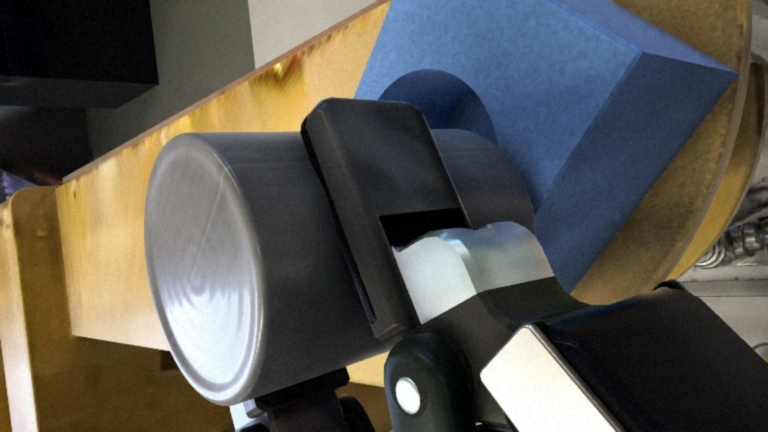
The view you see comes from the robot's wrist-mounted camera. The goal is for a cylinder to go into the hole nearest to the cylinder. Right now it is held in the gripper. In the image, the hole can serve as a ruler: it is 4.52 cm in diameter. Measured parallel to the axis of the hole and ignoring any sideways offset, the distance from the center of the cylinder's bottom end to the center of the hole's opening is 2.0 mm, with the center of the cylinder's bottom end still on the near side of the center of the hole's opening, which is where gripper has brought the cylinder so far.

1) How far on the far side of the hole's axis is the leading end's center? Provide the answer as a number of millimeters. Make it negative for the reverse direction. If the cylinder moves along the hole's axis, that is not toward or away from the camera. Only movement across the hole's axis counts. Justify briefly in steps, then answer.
Leading end at (454, 224), hole at (422, 163)
Gap along the axis ≈ 2.0 mm
Pushed straight in, it lands at (460, 223)
Its miss has a component of 31.7 px nearer to the camera
Scale that way ≈ 3.18 px/mm
Offset = 31.7 / 3.18 = 10.0 mm
So: -10.0
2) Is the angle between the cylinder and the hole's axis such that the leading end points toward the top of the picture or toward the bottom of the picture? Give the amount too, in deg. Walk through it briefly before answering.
Leading end at (454, 224)
50 mm back along its center line: (262, 258)
If it were straight, that would be at (264, 255)
The difference has a component of 3.6 px toward the bottom of the picture
At about 5.84 px/mm, that's 3.6 / 5.84 = 0.6 mm
Its rear end leans asin(0.6 / 50) = 1° that way, so its leading end points toward the top of the picture
So: 1° up
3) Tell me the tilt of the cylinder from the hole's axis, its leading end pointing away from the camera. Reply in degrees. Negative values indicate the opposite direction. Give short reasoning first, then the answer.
If it were straight, the cylinder would be seen about 41° from end-on
It's seen about 42° from end-on
Its rear end leans 42 - 41 = 1° further from the camera, so its leading end points nearer to the camera
So: -1
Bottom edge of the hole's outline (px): (431, 255)
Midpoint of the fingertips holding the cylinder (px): (299, 176)
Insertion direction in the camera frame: [0.73, -0.09, 0.68]
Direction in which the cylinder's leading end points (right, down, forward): [0.74, -0.11, 0.66]
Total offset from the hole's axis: 18.2 mm
